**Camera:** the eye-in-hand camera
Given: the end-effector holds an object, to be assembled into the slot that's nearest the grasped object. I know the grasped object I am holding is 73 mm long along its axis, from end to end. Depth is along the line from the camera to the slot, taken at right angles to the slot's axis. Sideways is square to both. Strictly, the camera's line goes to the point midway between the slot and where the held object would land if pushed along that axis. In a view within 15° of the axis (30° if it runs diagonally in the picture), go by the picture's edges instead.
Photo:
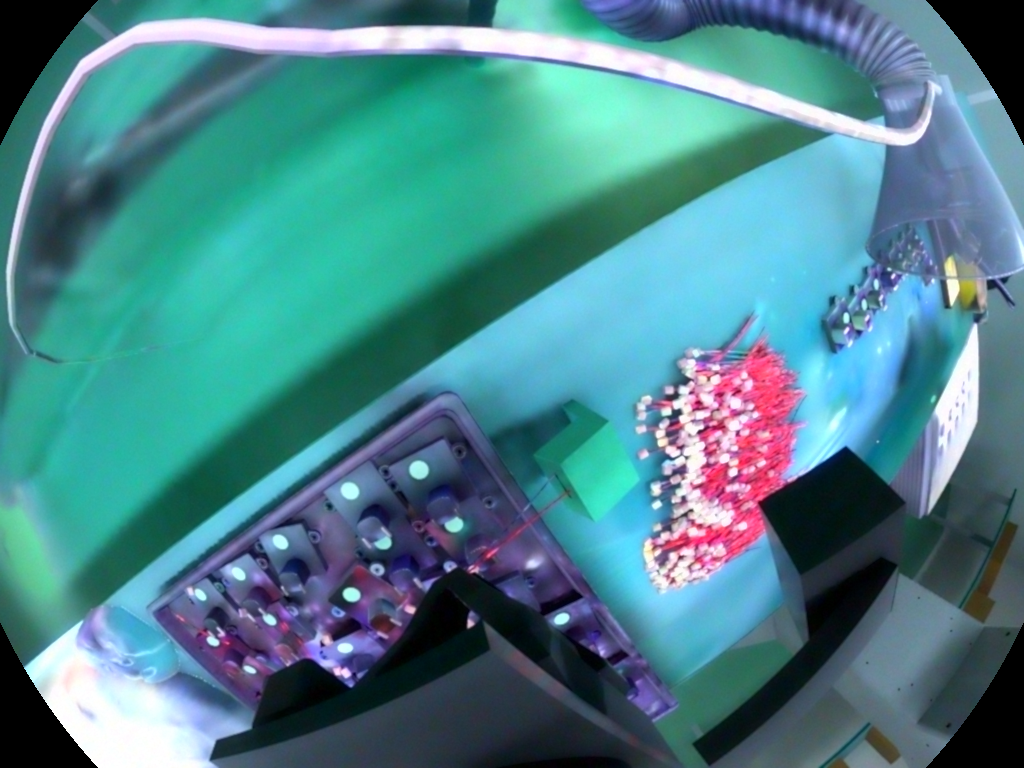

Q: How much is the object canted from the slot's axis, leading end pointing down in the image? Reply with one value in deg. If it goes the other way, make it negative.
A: -3
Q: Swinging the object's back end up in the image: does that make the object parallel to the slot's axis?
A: yes
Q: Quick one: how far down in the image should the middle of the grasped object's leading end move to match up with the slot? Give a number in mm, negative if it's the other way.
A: 2
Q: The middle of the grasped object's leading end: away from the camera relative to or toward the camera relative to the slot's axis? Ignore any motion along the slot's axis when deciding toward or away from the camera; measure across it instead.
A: toward
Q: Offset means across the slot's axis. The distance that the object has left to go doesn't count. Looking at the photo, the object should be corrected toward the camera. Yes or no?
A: No
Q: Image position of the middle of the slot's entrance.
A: (563, 486)
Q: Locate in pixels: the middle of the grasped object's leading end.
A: (563, 481)
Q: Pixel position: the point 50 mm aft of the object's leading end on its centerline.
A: (477, 560)
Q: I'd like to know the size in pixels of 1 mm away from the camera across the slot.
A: 0.6
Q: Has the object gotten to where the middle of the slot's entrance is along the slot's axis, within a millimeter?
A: yes
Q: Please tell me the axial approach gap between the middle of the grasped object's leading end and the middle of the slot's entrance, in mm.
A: 1 mm
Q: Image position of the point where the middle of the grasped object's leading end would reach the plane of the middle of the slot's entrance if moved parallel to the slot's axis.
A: (564, 480)
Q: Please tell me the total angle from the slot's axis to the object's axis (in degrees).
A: 3 degrees
